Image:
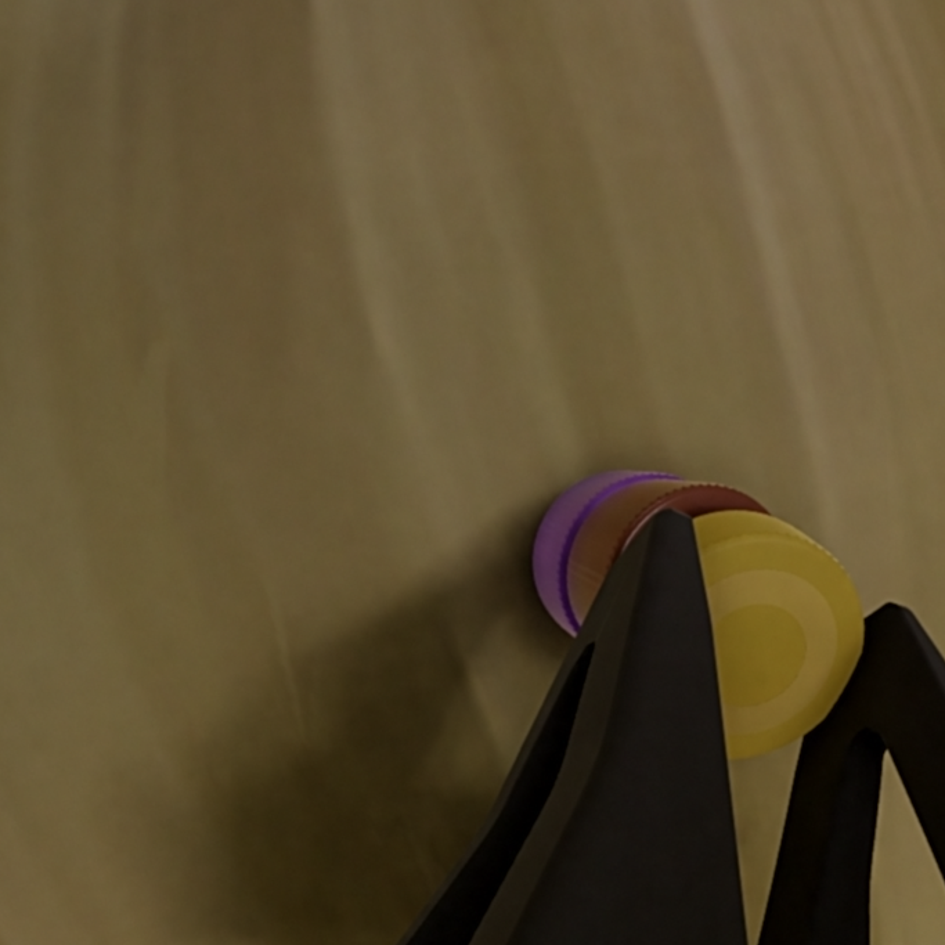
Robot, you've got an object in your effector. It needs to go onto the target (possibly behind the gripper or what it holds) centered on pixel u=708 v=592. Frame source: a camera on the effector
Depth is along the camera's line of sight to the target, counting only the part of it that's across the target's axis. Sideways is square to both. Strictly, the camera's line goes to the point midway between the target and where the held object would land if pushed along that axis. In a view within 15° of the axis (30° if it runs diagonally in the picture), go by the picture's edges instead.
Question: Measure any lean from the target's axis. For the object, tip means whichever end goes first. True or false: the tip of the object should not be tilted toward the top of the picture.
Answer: True

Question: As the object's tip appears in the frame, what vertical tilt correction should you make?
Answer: Tip tilted down

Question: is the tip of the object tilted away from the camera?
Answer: yes
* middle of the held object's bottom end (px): (727, 622)
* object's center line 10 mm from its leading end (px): (752, 655)
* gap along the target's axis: 5.6 mm
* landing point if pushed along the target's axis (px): (706, 613)
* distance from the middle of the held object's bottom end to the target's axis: 2.8 mm
